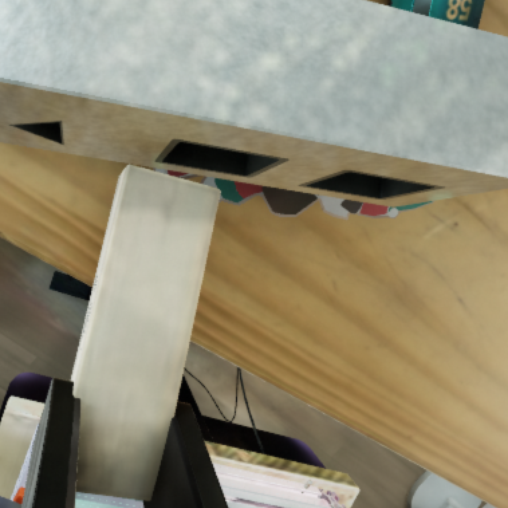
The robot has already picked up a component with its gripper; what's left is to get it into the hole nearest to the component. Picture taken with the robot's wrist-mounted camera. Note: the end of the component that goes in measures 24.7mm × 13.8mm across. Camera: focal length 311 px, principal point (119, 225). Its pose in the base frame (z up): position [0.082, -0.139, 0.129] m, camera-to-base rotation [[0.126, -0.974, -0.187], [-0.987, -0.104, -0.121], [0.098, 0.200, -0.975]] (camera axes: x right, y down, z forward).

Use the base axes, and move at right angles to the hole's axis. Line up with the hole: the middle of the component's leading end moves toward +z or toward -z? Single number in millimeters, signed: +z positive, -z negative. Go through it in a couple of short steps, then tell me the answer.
Move to the right ≈ 12.3 mm, along [0.07, -0.94, 0.32]
Move further from the camera ≈ 3.7 mm, along [-0.30, -0.33, -0.90]
z: 12.3 × 0.32 + 3.7 × -0.9 = 0.6 mm
So: 0.6
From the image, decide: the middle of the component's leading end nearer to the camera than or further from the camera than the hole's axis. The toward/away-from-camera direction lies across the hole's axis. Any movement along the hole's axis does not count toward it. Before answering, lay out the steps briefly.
Leading end at (167, 181), hole at (216, 160)
Gap along the axis ≈ 7.7 mm
Pushed straight in, it lands at (170, 153)
Its miss has a component of 4.9 px nearer to the camera
Scale that way ≈ 1.33 px/mm
Offset = 4.9 / 1.33 = 3.7 mm
So: nearer
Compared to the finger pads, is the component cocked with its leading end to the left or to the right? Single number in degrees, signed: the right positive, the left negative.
-2
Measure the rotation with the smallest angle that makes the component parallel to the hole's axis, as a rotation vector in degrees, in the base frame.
[2, 3, 6]
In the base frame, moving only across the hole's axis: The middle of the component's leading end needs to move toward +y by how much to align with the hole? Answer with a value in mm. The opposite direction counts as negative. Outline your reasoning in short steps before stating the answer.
Move to the right ≈ 12.3 mm, along [0.07, -0.94, 0.32]
Move further from the camera ≈ 3.7 mm, along [-0.30, -0.33, -0.90]
y: 12.3 × -0.94 + 3.7 × -0.33 = -12.8 mm
So: -12.8
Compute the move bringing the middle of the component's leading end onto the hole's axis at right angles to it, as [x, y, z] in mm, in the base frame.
[-0.2, -12.9, 0.7]
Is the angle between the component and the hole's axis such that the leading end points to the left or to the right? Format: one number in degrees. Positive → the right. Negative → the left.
7
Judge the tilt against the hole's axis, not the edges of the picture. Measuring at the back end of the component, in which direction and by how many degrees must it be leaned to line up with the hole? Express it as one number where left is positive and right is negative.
-7°
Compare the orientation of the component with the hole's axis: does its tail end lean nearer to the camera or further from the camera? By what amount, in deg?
1° further
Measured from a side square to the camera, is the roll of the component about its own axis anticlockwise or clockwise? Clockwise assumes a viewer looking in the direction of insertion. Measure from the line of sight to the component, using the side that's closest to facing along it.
clockwise
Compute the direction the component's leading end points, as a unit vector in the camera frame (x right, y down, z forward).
[0.23, -0.97, 0.08]
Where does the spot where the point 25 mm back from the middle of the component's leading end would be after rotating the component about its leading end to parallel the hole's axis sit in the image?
(157, 275)
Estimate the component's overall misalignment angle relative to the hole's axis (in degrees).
7
